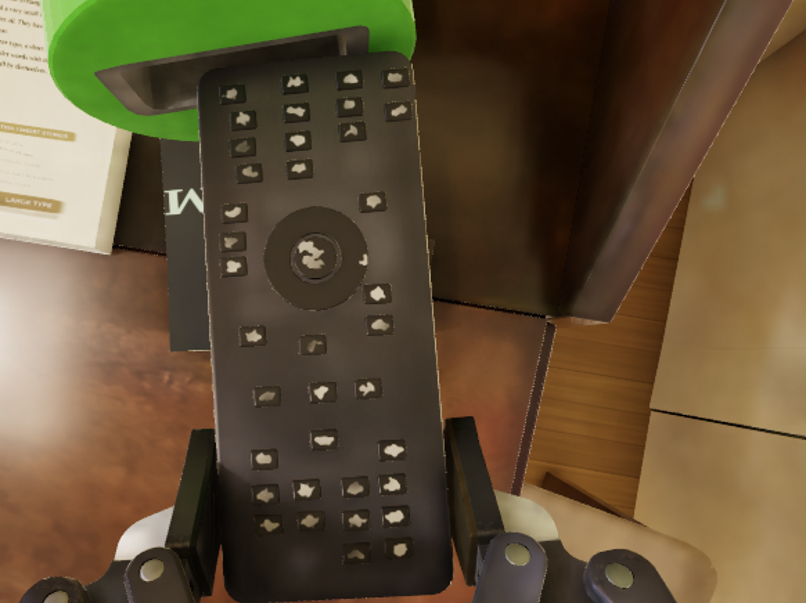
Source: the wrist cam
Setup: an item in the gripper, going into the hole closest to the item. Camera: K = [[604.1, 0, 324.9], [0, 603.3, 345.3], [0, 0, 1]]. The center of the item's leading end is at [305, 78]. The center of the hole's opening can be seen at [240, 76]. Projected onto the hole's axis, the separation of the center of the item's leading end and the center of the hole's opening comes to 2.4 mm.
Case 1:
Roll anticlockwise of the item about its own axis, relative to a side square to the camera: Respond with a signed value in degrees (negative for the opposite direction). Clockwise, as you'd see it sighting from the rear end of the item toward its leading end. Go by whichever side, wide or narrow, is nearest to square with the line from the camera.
+3.4

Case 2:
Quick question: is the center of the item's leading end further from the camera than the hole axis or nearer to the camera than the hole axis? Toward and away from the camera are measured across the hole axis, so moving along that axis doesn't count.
Further

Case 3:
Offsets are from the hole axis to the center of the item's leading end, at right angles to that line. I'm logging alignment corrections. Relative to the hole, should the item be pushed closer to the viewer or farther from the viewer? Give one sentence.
It should be pushed closer to the viewer.

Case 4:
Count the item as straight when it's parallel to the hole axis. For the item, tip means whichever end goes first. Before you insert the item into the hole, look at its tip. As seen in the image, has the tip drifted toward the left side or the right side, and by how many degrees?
The right side, 4.1 degrees

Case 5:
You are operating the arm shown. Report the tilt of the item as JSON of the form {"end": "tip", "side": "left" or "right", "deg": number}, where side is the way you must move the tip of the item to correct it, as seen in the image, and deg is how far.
{"end": "tip", "side": "left", "deg": 4.1}

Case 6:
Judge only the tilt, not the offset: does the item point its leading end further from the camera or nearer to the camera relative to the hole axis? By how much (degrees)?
Further, 3.1 deg

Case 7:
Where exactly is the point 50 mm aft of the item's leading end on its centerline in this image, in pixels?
[317, 253]

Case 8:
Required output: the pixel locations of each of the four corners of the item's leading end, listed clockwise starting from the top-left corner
[201, 67], [404, 46], [398, 89], [221, 106]

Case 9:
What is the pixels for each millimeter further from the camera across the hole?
1.7

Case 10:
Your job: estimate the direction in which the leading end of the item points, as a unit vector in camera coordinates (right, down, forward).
[-0.07, -0.99, 0.07]
